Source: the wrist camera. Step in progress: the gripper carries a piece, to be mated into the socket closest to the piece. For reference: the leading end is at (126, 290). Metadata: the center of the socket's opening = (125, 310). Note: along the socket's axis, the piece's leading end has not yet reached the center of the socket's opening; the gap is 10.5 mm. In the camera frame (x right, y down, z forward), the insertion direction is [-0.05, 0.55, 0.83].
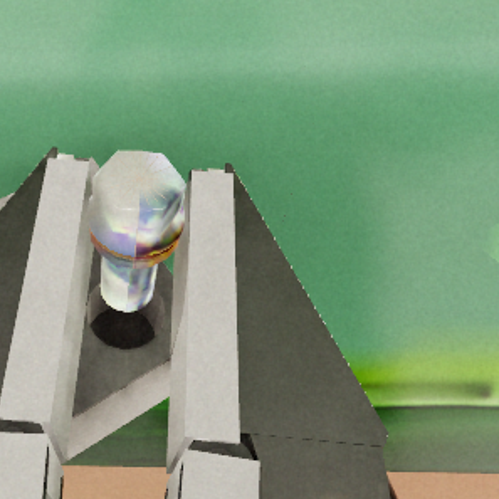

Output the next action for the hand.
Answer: Tilt the piece's tail end 8.8° toward the camera, pivoting on its leading end. Then slide it straight in.
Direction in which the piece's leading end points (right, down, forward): [-0.05, 0.67, 0.74]
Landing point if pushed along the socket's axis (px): (123, 311)
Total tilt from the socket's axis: 8.9°
